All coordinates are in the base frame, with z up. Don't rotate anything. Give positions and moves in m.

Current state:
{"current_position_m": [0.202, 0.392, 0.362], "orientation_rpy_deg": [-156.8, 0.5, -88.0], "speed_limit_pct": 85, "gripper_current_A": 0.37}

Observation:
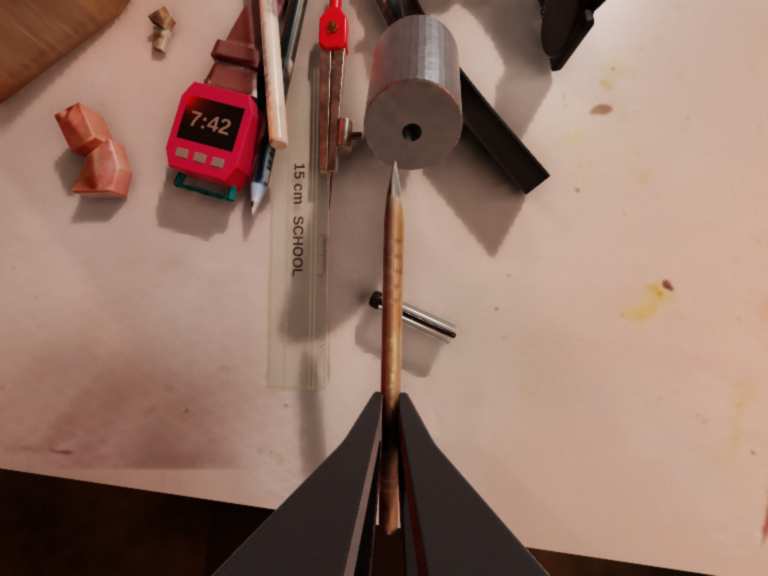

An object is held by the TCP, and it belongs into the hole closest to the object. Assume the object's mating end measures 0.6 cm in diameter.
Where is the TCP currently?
[0.202, 0.392, 0.362]
